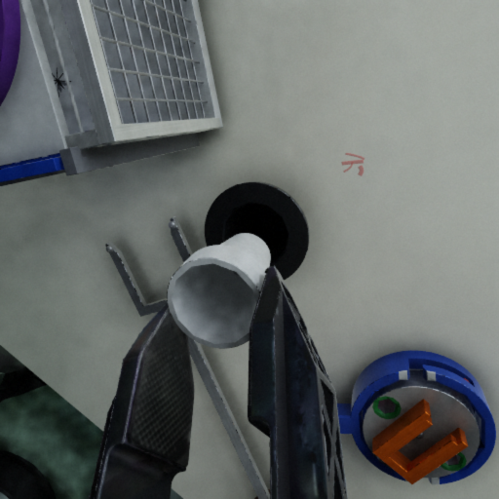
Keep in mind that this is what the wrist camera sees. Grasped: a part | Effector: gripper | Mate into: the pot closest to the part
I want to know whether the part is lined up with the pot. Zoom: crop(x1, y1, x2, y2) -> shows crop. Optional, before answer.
crop(180, 150, 360, 330)
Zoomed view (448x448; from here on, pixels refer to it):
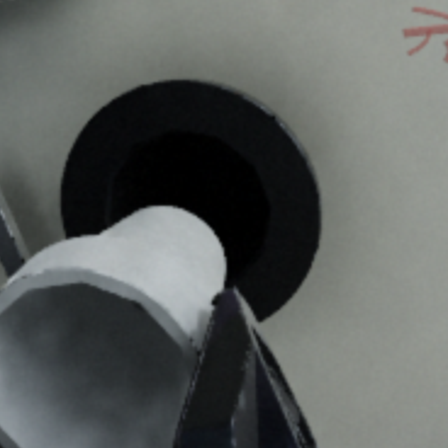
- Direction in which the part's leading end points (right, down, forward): [0.24, -0.35, 0.91]
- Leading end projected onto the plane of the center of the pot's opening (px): (199, 224)
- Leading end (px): (166, 262)
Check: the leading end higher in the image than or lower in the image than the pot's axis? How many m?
Lower, 0.0019 m
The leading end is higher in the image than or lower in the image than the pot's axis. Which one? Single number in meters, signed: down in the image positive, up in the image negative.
+0.0019
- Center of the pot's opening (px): (185, 214)
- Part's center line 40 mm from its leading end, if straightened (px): (84, 357)
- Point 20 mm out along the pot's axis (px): (155, 246)
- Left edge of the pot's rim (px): (107, 207)
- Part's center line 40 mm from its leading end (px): (93, 371)
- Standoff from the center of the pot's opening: 0.0221 m
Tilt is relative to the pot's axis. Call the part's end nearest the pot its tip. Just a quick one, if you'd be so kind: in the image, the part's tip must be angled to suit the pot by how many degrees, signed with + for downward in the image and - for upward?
+3°
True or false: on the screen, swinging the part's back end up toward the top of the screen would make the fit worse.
False
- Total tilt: 3°
